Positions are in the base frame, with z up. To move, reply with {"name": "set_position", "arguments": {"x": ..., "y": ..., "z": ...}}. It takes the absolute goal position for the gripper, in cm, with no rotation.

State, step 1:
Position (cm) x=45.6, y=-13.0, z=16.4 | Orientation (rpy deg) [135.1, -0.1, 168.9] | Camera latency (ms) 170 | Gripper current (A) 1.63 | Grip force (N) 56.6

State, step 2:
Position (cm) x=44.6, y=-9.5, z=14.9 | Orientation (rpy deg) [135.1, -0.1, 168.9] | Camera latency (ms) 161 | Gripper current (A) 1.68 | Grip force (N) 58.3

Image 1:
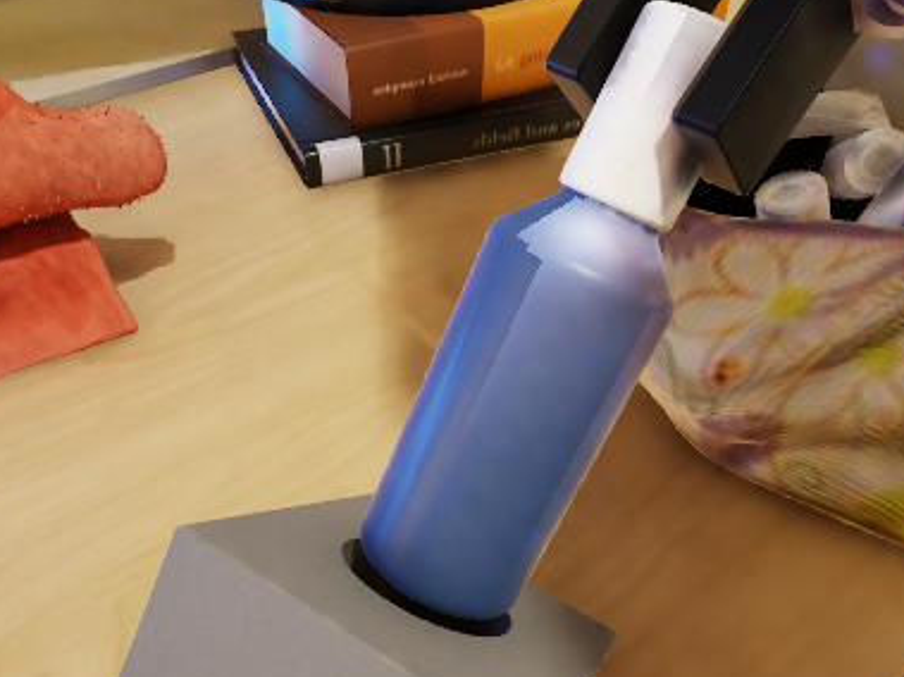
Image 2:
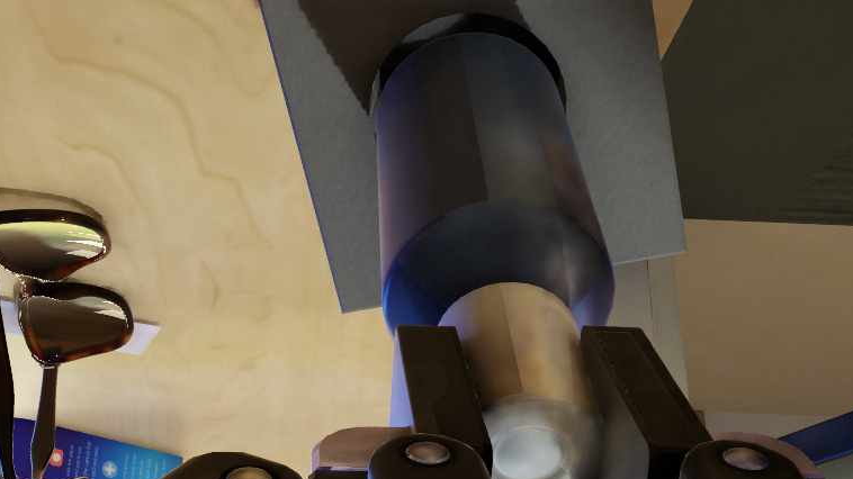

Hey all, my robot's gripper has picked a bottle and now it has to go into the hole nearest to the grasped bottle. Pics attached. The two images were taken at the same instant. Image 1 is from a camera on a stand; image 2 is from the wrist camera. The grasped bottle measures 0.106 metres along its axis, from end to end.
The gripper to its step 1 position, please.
{"name": "set_position", "arguments": {"x": 45.6, "y": -13.0, "z": 16.4}}
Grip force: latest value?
58.3 N
